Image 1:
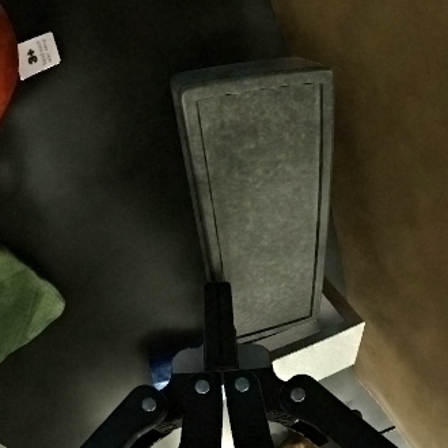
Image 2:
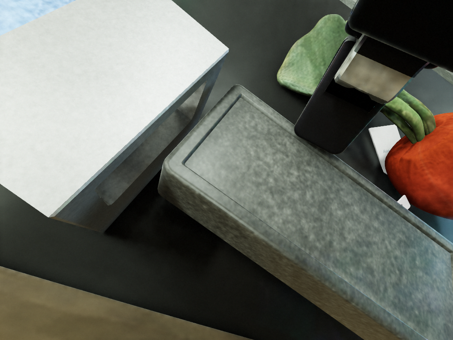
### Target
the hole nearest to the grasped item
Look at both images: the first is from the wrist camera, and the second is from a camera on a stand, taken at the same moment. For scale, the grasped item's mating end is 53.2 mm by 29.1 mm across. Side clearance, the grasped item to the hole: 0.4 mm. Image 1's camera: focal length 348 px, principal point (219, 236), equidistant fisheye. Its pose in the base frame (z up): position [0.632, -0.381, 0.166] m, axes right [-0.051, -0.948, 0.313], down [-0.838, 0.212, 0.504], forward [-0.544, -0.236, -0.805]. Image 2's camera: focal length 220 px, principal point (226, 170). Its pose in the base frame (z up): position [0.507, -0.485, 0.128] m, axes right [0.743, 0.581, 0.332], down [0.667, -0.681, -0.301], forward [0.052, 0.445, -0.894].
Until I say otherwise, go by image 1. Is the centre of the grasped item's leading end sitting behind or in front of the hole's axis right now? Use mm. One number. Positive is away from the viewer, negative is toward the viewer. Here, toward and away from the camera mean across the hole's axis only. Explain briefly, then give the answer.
Image 1: leading end at (265, 315), hole at (291, 319)
Image 2: leading end at (195, 135), hole at (157, 144)
Let g be the gap along the axis, d the offset away from image 1's camera, and s the offset to the right in image 1
s ≈ -14.8 mm
In image 1 it looks 2.3 mm out along the axis: 0.66 g + 0.75 d + 0.04 s = 2.3
In image 2 it looks 9.8 mm out along the axis: 0.98 g + 0.15 d - 0.16 s = 9.8
Solving: g = 8.1 mm, d = -3.3 mm
=> -3.3
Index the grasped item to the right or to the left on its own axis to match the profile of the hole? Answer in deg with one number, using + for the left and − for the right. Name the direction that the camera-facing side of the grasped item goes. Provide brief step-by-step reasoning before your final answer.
Across its leading end, its midline runs from (220, 327) to (308, 302)
Matched to the hole, that would run from (221, 330) to (306, 299)
So it's rolled about 5° to the left
=> -5
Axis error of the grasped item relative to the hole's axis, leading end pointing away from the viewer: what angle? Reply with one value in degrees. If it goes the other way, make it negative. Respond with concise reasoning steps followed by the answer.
Leading end at (265, 315)
50 mm back along its center line: (261, 245)
If it were straight, that would be at (261, 241)
The difference has a component of 3.7 px toward the viewer
At about 1.29 px/mm, that's 3.7 / 1.29 = 2.9 mm
Its rear end leans asin(2.9 / 50) = 3° that way, so its leading end points away from the viewer
=> 3
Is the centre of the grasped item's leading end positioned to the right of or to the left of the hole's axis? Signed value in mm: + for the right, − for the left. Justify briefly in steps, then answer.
Leading end at (265, 315), hole at (291, 319)
Gap along the axis ≈ 8.2 mm
Pushed straight in, it lands at (265, 324)
Its miss has a component of 25.8 px to the left
Scale that way ≈ 1.75 px/mm
Offset = 25.8 / 1.75 = 14.7 mm
=> -14.7
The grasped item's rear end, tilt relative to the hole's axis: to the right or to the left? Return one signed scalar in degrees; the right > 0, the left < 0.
0
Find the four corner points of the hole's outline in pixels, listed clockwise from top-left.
(238, 317), (318, 289), (344, 320), (258, 355)
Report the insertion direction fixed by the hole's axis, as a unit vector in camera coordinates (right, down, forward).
[0.12, 0.82, 0.56]
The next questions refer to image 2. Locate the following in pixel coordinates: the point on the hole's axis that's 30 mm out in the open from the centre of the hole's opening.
(219, 191)
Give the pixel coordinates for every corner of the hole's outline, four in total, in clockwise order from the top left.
(93, 190), (207, 79), (192, 119), (109, 207)
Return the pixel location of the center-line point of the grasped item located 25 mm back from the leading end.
(243, 169)
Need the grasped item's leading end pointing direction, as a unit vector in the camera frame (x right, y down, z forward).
[-0.81, -0.58, -0.04]
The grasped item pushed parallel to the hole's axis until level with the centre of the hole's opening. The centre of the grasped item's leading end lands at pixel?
(180, 123)
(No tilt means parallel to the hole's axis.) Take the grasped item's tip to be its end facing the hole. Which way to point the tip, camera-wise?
Toward the camera.
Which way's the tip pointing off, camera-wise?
Away from the camera.
